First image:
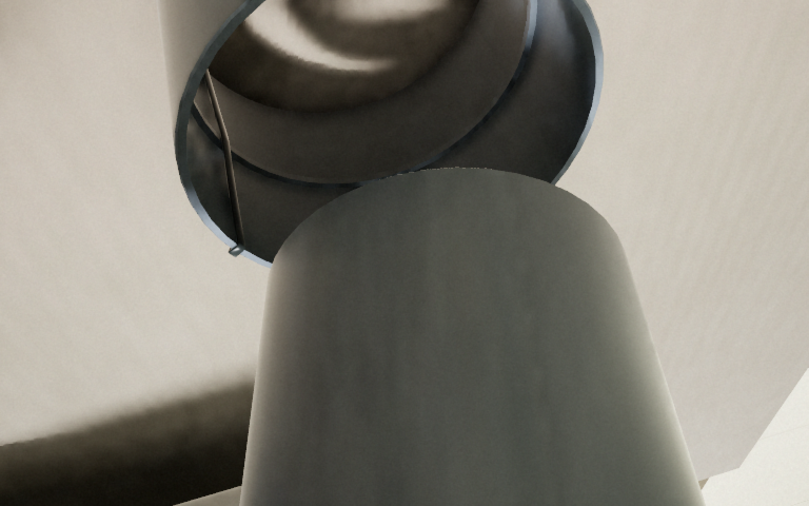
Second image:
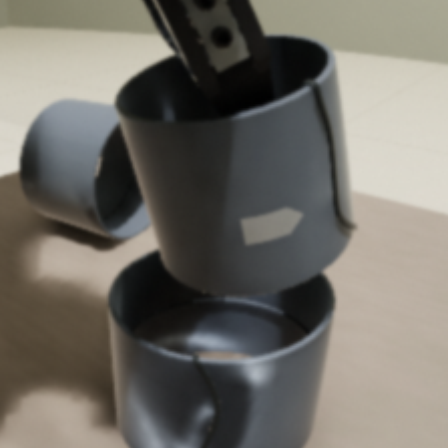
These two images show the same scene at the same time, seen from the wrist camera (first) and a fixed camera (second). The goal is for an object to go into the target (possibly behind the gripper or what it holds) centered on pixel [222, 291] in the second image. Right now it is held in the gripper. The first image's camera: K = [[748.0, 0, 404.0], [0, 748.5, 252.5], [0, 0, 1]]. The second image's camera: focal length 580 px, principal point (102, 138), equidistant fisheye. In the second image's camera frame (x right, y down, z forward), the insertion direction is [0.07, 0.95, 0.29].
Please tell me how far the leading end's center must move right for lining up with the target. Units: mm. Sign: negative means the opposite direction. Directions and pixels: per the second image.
-12.8
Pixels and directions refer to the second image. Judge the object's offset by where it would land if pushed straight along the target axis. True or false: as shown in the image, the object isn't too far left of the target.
True
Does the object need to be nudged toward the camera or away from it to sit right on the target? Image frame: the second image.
Away from it
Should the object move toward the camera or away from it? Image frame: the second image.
away
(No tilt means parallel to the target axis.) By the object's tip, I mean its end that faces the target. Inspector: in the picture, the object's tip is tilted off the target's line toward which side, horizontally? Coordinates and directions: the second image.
Right
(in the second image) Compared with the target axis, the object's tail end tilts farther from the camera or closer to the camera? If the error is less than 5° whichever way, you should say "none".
Closer
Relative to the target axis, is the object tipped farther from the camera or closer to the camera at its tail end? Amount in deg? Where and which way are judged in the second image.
Closer, 9°
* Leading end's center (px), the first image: (447, 299)
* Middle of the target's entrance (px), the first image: (401, 141)
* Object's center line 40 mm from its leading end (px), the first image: (465, 492)
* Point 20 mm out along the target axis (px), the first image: (429, 209)
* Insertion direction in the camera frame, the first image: [-0.27, -0.74, 0.62]
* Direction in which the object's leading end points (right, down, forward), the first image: [-0.03, -0.73, 0.68]
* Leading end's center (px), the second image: (258, 232)
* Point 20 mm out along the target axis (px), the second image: (223, 246)
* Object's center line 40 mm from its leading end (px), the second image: (238, 132)
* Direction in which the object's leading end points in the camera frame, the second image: [0.29, 0.88, 0.38]
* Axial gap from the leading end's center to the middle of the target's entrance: 30.4 mm
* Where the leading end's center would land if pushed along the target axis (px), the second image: (254, 304)
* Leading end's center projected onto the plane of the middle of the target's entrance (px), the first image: (405, 193)
